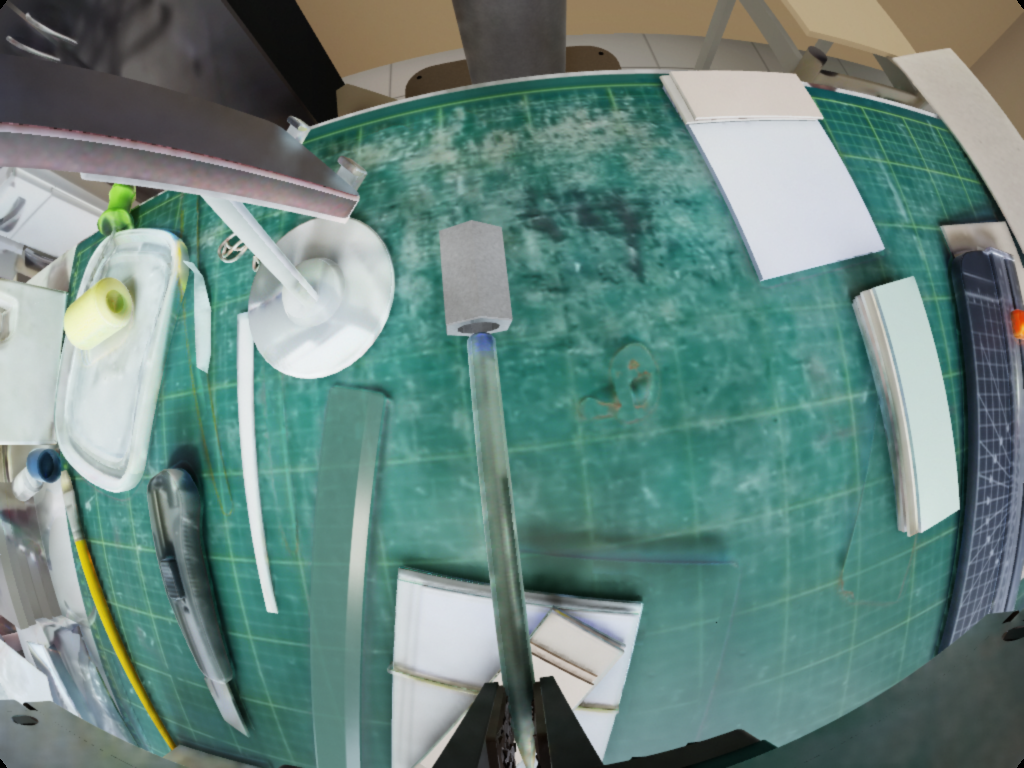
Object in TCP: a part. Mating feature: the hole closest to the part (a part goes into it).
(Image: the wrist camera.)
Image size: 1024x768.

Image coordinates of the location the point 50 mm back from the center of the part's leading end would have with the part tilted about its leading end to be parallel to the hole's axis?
(497, 489)
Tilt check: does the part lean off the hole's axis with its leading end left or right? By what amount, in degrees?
0 degrees
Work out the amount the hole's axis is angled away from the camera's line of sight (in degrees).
76 degrees
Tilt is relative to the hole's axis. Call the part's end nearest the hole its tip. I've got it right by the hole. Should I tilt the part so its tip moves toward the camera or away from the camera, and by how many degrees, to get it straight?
Tip toward the camera, 14°
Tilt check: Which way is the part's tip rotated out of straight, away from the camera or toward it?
The tip is rotated 14° away from the camera.
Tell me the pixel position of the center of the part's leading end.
(480, 337)
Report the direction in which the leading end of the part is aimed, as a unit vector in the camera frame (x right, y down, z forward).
[-0.11, -0.93, 0.35]
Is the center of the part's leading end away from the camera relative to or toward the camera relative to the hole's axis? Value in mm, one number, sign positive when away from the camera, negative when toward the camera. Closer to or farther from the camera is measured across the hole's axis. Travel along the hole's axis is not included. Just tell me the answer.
-9.9
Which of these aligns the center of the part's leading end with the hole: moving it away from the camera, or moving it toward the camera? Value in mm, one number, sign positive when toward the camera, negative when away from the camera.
-9.9
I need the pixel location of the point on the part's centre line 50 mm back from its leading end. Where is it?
(496, 489)
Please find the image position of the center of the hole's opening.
(478, 328)
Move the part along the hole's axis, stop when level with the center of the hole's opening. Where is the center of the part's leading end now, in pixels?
(479, 320)
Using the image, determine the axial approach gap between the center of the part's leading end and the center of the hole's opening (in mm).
5.8 mm
